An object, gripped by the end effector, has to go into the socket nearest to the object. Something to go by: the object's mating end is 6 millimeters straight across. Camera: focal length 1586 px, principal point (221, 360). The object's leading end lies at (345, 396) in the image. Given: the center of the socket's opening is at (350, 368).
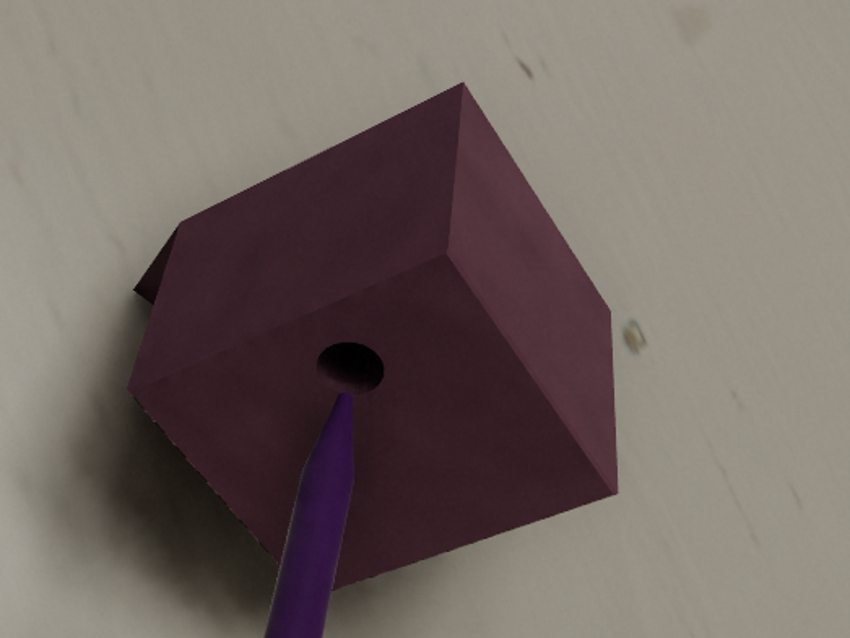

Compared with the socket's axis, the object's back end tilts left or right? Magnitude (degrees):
left, 2 degrees
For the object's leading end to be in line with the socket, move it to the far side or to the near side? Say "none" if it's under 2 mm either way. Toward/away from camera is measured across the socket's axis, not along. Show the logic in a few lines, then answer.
Leading end at (345, 396), socket at (350, 368)
Gap along the axis ≈ 4.4 mm
Pushed straight in, it lands at (349, 372)
Its miss has a component of 4.2 px to the far side
Scale that way ≈ 6.32 px/mm
Offset = 4.2 / 6.32 = 0.7 mm
Final answer: none
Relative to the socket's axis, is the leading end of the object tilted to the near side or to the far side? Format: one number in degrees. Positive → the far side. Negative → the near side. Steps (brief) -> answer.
Leading end at (345, 396)
30 mm back along its center line: (302, 595)
If it were straight, that would be at (316, 581)
The difference has a component of 17.7 px to the far side
At about 6.4 px/mm, that's 17.7 / 6.4 = 2.8 mm
Its back end leans asin(2.8 / 30) = 5° that way, so its leading end points to the near side
Final answer: -5
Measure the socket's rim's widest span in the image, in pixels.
68 px
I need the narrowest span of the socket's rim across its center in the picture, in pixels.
52 px
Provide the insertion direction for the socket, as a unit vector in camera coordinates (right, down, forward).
[0.16, -0.63, 0.76]
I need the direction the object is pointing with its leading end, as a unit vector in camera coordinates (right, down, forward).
[0.21, -0.69, 0.69]
